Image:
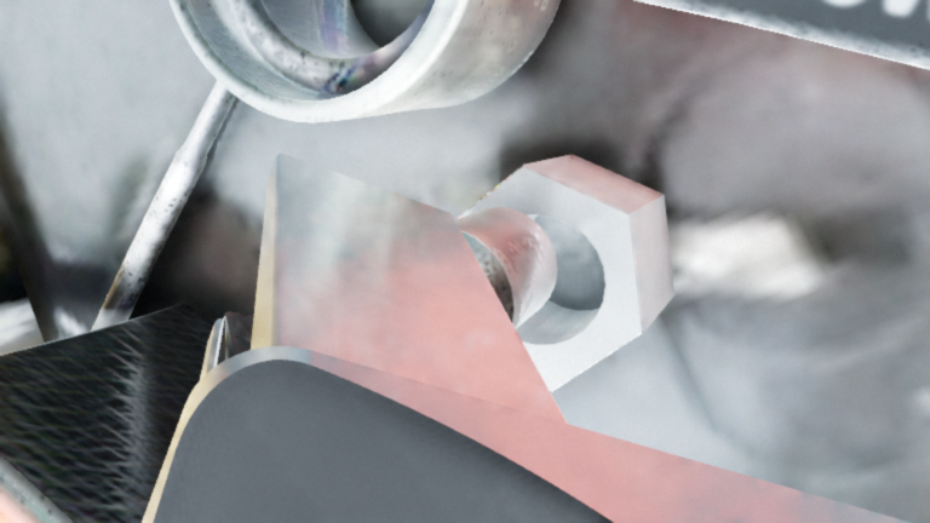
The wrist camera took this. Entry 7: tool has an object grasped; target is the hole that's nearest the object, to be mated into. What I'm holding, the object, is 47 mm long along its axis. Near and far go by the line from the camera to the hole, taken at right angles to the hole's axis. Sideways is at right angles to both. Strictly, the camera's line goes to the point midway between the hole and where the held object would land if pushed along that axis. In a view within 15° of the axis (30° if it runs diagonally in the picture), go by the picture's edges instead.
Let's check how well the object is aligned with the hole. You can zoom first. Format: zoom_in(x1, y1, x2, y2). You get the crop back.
zoom_in(330, 60, 660, 390)
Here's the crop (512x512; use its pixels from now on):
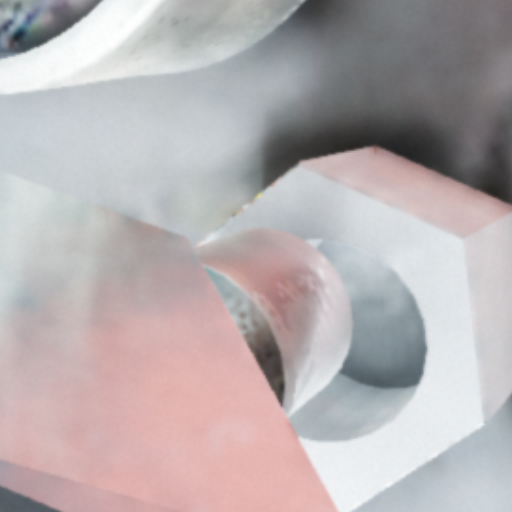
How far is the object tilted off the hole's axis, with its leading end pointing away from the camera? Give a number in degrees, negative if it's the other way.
-2
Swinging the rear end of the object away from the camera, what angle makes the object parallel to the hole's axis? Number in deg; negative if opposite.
-2
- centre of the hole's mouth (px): x=321, y=342
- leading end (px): x=263, y=317
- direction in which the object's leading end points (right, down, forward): [0.40, -0.20, 0.90]
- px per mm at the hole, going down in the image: 8.8
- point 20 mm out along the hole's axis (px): x=259, y=379
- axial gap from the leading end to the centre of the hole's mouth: 11.8 mm
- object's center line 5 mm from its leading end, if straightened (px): x=246, y=326
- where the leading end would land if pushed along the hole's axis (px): x=299, y=300
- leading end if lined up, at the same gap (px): x=286, y=363
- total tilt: 2°
